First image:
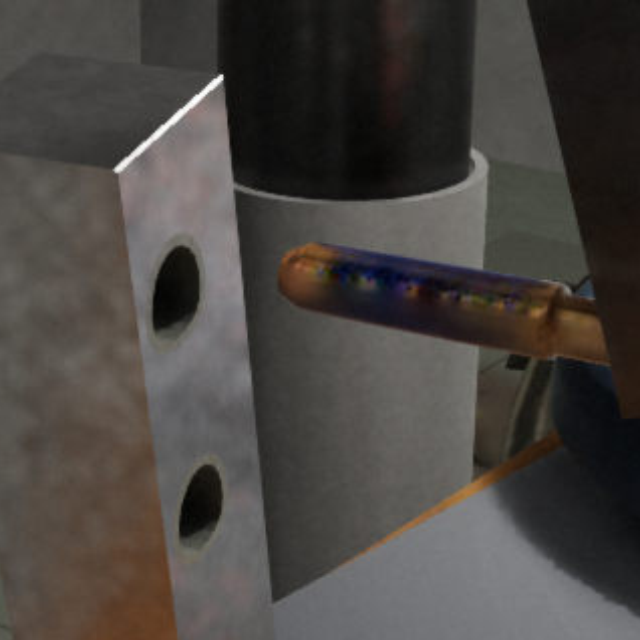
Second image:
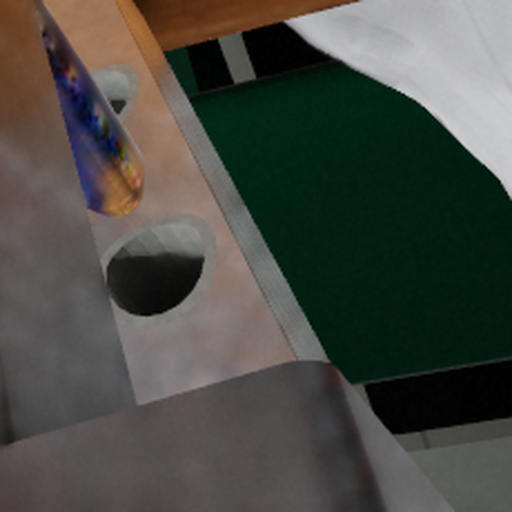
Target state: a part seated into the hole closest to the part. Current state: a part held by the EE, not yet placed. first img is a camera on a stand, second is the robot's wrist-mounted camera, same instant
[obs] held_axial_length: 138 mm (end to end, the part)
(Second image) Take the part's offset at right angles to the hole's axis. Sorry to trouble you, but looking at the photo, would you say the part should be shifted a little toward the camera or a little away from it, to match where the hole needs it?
away
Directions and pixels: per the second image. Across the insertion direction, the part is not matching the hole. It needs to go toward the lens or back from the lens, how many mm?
Back from the lens, 12 mm.
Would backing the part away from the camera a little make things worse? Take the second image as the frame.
No
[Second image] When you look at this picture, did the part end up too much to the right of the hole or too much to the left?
right
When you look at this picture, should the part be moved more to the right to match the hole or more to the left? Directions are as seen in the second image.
left
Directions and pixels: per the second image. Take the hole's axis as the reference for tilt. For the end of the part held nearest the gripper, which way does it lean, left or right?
right
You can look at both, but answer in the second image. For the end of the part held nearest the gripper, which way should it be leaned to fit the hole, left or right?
left
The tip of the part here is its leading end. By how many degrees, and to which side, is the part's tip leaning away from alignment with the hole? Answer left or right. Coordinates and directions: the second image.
3 degrees, left
